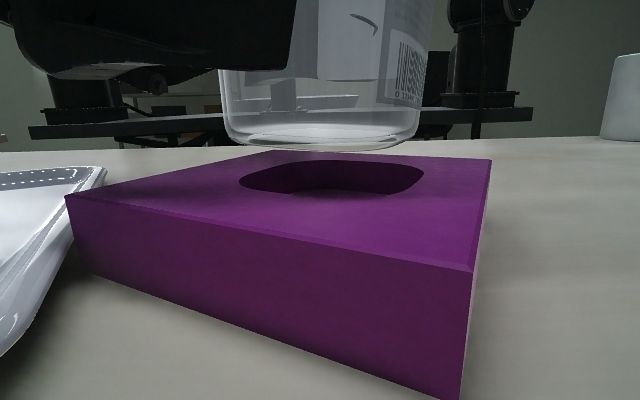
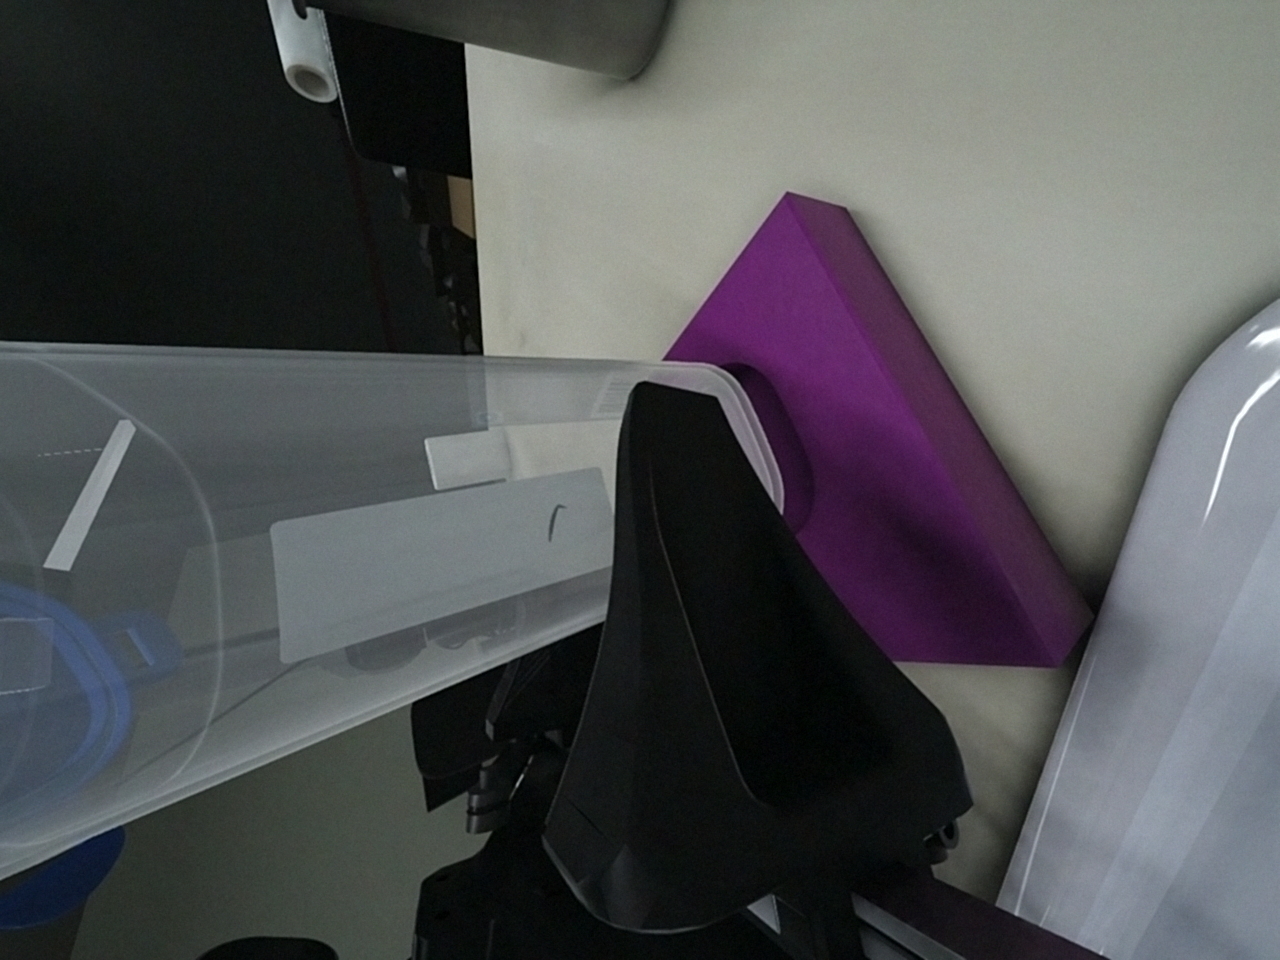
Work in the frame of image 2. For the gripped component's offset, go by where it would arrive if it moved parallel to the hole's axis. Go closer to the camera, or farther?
Farther.
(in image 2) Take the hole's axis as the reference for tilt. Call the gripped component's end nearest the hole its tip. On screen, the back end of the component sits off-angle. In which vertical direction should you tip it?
Down
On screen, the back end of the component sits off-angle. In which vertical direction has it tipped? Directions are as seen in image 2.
Up
